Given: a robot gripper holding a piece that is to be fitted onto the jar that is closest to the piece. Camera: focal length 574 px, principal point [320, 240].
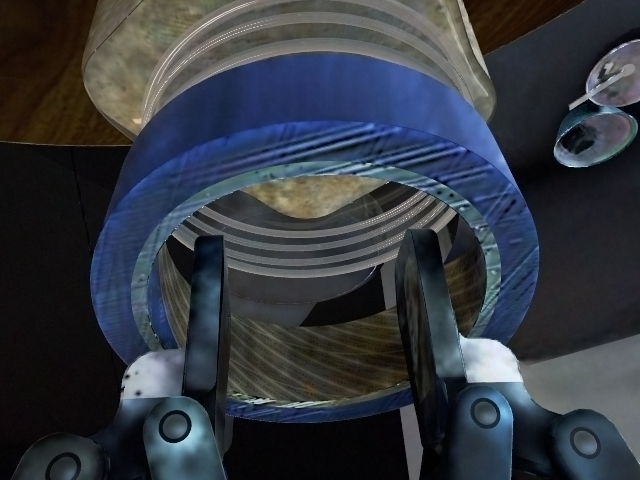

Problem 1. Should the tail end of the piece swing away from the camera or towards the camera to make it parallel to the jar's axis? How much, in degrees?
11 degrees away
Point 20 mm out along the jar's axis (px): [316, 252]
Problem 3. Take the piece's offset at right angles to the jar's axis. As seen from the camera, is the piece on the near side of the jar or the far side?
far
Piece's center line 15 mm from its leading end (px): [317, 276]
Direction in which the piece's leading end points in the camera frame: [-0.06, -0.68, 0.73]
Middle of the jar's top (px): [311, 188]
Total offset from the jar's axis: 3.9 mm
